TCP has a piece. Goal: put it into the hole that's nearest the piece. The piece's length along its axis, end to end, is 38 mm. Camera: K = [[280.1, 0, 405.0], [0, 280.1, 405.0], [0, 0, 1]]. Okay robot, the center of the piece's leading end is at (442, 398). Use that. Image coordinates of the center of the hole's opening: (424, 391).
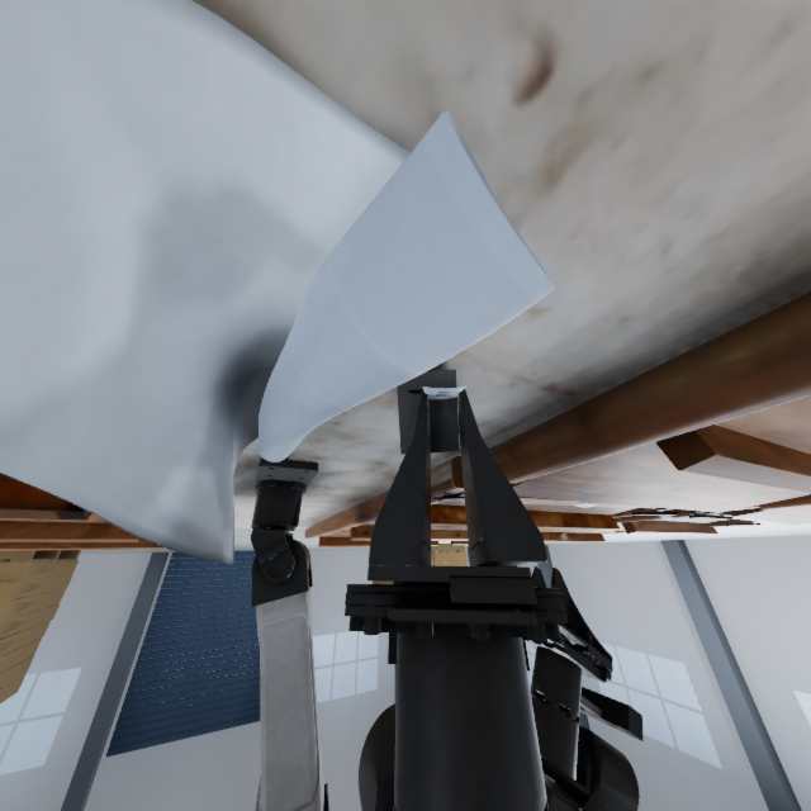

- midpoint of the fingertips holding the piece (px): (444, 394)
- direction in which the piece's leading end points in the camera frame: [0.08, 0.10, 0.99]
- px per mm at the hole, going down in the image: 1.7
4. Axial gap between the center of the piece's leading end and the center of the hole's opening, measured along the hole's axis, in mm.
Can't tell exactly from nearly end-on: about 0 to 4 mm. A side view would settle it.
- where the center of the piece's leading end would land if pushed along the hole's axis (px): (442, 398)
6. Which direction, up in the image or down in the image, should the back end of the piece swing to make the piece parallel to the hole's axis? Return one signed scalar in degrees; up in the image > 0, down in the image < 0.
-9
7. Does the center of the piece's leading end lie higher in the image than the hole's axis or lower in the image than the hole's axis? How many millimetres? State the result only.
3.9 mm lower
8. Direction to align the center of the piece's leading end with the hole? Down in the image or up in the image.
up
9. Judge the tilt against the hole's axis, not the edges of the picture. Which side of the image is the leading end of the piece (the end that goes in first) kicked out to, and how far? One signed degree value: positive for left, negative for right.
-3°
